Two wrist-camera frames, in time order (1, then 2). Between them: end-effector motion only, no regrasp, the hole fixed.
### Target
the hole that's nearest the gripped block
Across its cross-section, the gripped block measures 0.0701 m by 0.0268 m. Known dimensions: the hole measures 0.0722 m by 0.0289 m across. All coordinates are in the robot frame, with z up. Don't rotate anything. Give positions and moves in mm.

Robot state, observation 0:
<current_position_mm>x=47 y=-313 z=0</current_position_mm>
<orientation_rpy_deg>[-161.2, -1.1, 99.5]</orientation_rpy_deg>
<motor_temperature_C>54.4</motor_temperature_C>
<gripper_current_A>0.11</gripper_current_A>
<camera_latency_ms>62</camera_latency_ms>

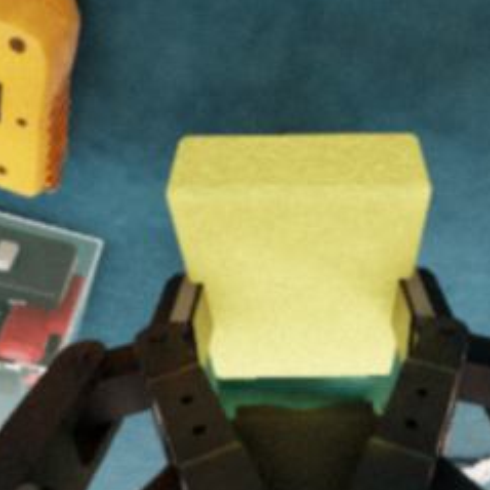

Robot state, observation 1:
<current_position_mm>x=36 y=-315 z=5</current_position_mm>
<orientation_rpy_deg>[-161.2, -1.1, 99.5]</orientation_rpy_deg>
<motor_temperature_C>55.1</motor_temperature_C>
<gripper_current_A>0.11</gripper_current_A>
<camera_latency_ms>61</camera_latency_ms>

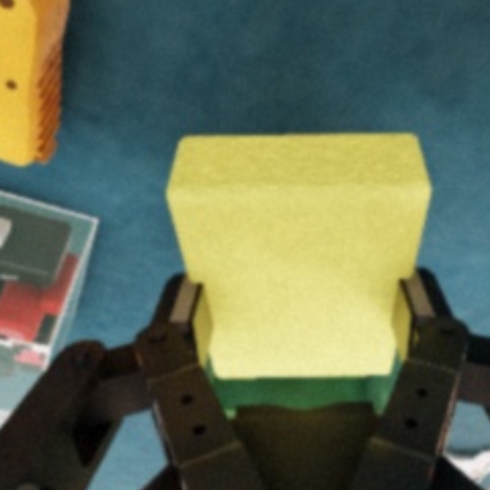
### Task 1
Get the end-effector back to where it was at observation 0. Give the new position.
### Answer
x=47 y=-313 z=0
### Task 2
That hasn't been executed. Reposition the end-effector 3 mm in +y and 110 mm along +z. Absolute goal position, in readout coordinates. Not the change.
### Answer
x=36 y=-312 z=115
